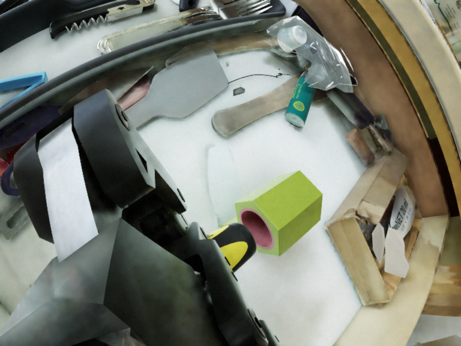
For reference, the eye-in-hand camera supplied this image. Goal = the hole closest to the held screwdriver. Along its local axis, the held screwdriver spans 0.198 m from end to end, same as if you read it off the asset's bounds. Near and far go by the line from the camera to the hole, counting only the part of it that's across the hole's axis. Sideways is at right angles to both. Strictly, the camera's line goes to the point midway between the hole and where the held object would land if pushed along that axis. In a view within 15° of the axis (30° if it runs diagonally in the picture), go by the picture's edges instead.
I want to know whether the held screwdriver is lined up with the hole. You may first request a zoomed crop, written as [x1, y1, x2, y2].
[230, 170, 330, 270]
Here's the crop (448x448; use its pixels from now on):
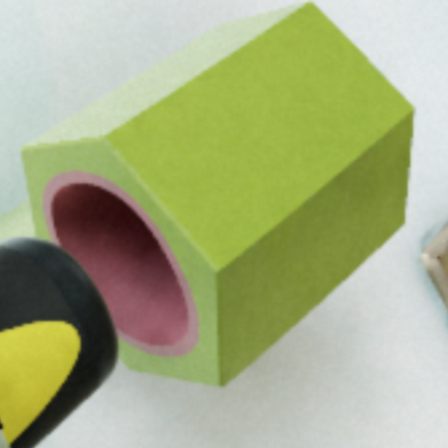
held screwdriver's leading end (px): [78, 294]
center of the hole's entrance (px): [117, 266]
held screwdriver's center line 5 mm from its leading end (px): [50, 313]
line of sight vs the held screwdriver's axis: 65.6°
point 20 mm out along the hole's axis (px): [13, 339]
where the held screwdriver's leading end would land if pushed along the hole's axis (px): [142, 248]
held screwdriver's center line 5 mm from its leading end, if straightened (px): [50, 313]
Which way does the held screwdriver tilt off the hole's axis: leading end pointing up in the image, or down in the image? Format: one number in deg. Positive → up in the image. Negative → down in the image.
-0.6
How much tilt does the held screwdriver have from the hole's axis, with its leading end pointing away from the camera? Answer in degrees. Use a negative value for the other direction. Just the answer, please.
0.0
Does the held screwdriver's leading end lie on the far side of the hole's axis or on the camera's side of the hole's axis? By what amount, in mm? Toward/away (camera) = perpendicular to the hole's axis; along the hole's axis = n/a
9.7 mm to the camera's side
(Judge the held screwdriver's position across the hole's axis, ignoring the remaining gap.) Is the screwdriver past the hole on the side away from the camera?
No
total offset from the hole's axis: 9.7 mm
